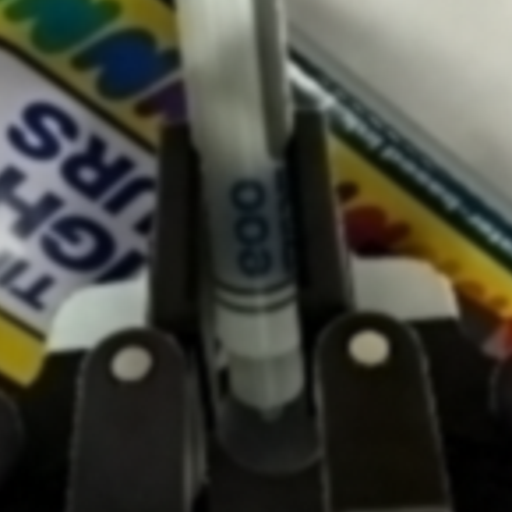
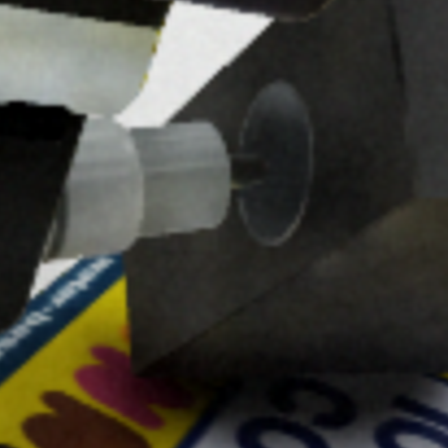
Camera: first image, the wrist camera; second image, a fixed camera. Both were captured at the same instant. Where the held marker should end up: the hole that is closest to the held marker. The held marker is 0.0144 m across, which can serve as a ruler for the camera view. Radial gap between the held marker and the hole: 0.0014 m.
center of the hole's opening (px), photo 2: (272,163)
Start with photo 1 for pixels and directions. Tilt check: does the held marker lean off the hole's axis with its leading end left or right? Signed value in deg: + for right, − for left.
+6
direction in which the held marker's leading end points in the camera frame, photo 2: [0.83, -0.07, 0.55]
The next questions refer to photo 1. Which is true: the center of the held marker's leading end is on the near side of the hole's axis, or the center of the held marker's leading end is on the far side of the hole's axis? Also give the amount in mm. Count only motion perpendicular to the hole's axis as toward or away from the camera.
0 mm
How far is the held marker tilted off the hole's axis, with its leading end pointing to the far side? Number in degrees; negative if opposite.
-7
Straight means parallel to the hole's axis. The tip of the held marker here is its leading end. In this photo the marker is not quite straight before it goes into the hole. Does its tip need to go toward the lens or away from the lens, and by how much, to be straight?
Away from the lens, 7°
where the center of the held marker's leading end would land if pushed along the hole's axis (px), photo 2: (273,168)
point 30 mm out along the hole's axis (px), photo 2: (15,145)
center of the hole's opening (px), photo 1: (273,422)
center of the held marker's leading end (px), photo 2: (267,167)
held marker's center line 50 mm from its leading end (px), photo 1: (243,149)
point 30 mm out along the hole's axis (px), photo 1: (278,287)
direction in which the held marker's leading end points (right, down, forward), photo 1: [0.10, 0.91, 0.40]
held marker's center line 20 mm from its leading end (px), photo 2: (103,186)
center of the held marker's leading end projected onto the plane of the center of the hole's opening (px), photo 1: (271,420)
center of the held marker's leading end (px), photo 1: (271,417)
